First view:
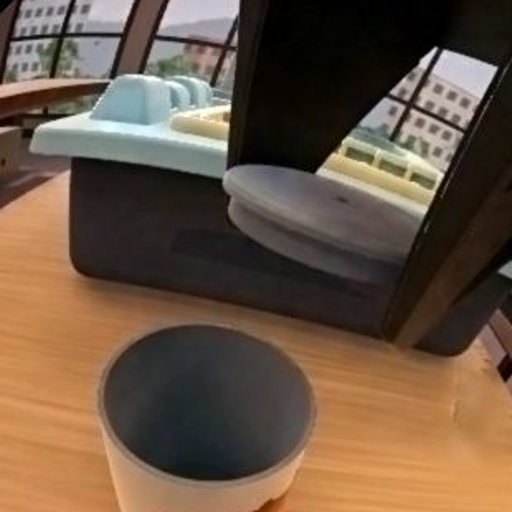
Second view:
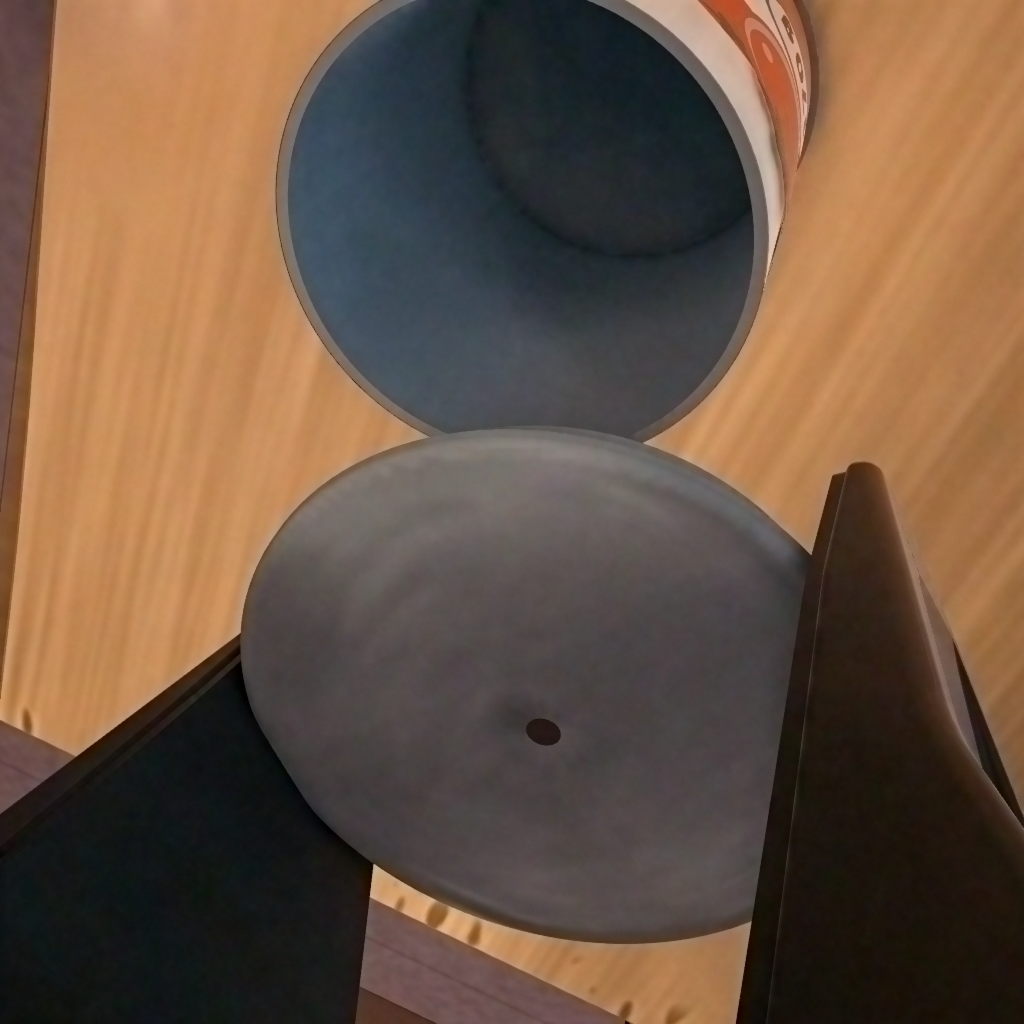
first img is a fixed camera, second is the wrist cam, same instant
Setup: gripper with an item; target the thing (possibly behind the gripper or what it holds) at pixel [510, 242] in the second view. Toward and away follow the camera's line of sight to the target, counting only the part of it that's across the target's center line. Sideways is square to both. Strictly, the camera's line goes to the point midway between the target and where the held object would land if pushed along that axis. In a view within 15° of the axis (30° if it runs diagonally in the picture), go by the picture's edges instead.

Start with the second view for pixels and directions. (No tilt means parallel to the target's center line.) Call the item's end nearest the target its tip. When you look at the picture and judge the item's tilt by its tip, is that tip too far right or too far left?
The tip is too far left.
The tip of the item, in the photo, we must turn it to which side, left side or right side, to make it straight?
right
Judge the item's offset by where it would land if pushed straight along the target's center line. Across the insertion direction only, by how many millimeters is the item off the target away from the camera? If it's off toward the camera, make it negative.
+14.7 mm
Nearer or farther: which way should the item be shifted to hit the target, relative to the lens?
Nearer
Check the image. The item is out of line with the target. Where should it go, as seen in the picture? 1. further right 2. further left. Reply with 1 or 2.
2
